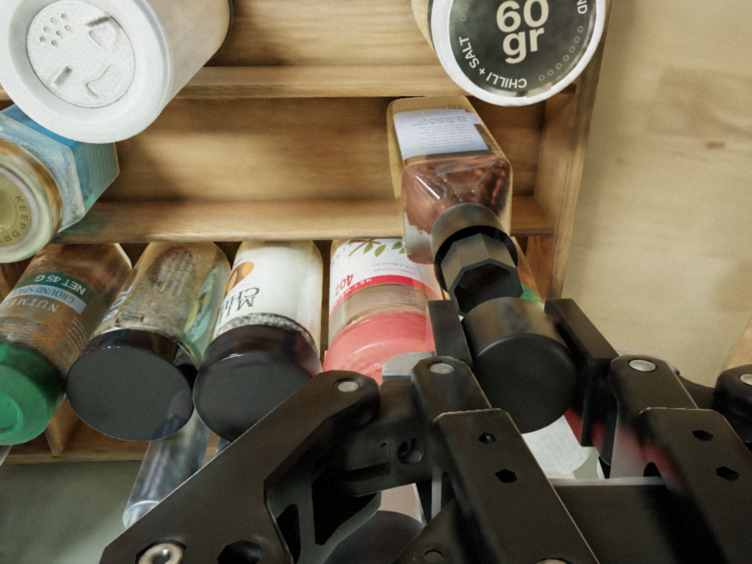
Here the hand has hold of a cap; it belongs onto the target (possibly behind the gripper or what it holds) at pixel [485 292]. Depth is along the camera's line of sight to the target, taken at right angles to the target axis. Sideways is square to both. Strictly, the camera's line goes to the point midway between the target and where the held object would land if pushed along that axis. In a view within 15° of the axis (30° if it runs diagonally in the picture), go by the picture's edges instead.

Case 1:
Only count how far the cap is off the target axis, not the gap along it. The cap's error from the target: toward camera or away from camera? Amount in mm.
Away from camera, 1.9 mm.
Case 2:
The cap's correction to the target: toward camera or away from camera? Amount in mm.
Toward camera, 1.9 mm.
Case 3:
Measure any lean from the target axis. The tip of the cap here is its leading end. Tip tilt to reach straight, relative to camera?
6.8° toward the camera.
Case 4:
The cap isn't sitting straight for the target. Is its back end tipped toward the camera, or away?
Toward
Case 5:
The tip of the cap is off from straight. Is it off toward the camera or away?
away
